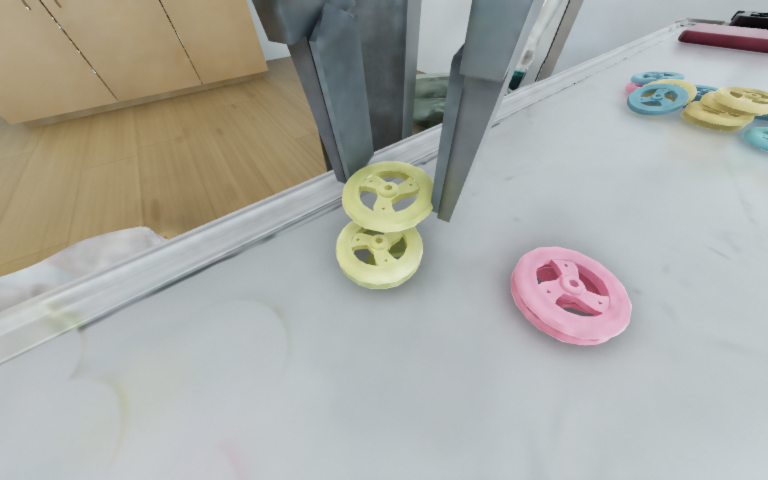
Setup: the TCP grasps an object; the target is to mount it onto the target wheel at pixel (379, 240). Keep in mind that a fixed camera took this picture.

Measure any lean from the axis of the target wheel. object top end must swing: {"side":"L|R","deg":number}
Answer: {"side":"R","deg":3}
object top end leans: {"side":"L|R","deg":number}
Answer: {"side":"L","deg":3}
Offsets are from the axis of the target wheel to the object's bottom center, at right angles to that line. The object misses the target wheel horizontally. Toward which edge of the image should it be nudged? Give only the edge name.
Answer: left
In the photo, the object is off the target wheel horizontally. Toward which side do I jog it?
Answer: The left side
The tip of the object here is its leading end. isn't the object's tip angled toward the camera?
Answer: no
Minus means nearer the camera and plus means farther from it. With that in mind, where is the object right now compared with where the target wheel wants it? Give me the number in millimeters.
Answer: +9.0 mm
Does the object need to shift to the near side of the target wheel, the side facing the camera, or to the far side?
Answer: near
